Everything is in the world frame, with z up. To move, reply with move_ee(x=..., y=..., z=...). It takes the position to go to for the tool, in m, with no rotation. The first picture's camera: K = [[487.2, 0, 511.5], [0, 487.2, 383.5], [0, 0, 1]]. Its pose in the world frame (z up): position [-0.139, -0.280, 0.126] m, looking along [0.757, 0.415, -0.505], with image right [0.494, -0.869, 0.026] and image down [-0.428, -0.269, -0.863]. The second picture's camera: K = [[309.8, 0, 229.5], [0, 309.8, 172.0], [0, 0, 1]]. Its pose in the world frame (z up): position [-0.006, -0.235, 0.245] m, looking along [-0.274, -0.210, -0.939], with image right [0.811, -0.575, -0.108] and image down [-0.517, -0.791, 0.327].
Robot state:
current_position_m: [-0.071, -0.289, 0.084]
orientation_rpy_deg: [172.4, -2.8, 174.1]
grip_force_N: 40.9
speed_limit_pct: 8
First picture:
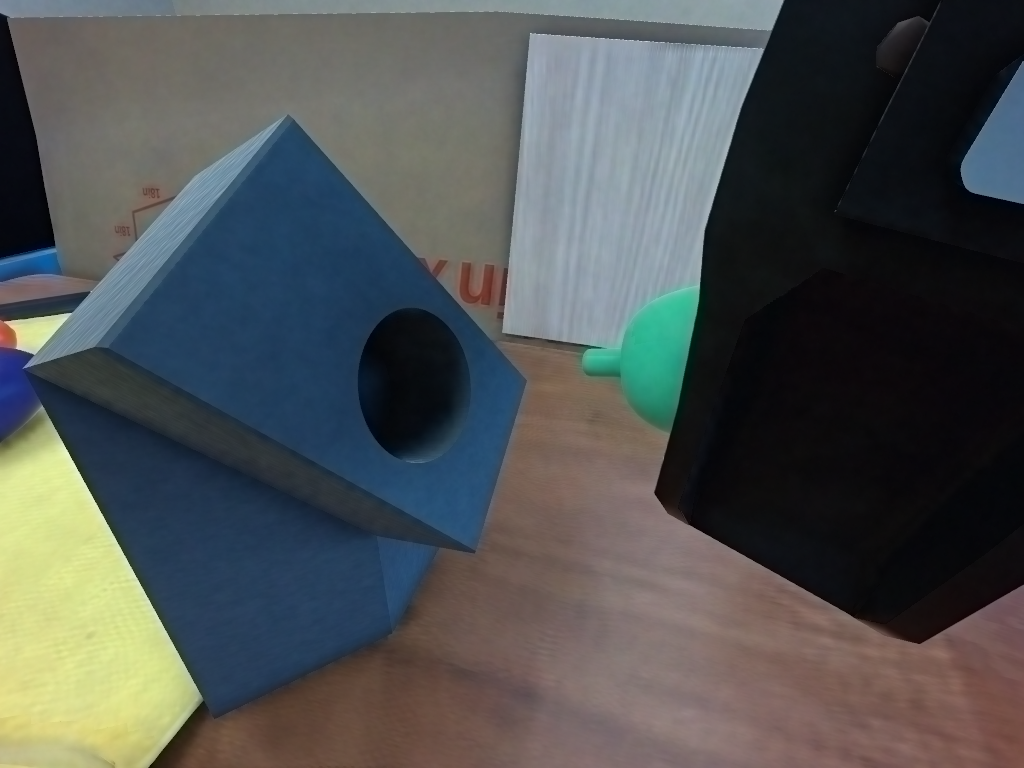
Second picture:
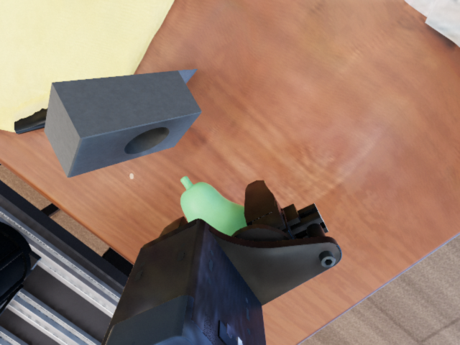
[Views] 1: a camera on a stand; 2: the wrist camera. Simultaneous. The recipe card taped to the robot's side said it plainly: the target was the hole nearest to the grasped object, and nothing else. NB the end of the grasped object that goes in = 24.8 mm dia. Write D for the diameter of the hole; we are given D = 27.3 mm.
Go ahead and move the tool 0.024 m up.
move_ee(x=-0.071, y=-0.289, z=0.108)
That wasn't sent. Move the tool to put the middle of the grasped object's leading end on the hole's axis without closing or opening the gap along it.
move_ee(x=-0.079, y=-0.288, z=0.085)
